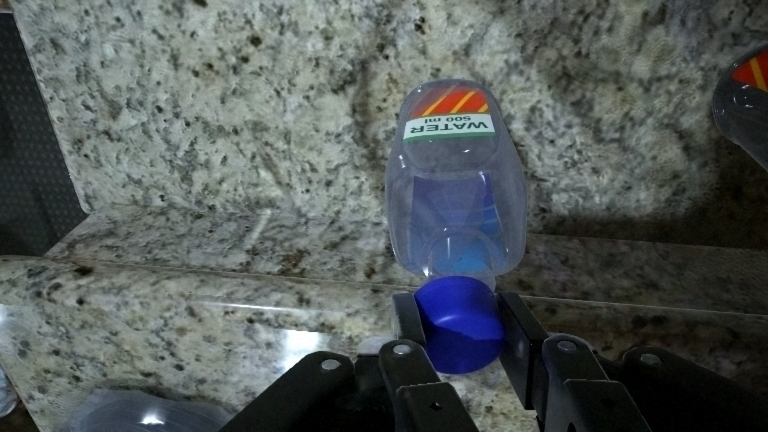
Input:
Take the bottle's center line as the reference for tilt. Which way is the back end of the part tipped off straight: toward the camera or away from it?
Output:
The back end is tipped away from the camera.
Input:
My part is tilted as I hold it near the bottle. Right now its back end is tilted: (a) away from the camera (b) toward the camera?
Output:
a
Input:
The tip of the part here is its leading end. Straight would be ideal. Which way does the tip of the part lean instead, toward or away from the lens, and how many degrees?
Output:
Toward the lens, 3.3°
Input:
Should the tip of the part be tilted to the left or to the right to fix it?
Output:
The tip should be tilted to the right.
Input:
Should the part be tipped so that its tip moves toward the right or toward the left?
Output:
Its tip should move toward the right.
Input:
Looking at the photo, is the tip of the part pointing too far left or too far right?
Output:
It's pointing too far left.
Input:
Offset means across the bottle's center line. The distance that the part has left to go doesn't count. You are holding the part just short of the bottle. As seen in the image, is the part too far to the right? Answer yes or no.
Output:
No
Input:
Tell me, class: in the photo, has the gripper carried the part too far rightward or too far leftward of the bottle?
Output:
It has carried it too far leftward.
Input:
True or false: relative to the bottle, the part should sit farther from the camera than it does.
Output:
True
